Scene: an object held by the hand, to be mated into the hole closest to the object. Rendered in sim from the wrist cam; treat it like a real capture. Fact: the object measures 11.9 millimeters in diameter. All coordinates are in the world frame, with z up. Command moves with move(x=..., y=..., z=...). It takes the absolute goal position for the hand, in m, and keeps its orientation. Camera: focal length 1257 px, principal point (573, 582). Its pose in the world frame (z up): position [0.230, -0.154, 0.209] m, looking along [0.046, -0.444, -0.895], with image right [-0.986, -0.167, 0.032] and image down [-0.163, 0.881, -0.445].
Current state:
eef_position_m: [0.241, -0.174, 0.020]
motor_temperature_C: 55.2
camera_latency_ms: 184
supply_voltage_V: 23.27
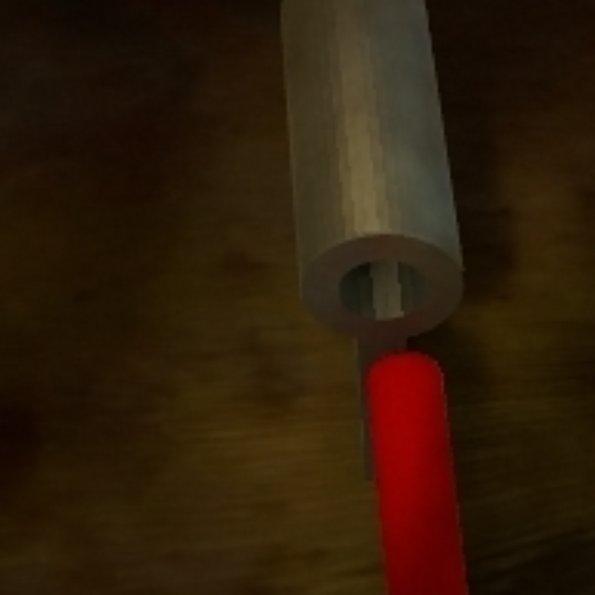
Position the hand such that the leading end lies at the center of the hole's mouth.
move(x=0.244, y=-0.177, z=0.033)

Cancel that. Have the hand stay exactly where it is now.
move(x=0.241, y=-0.174, z=0.020)
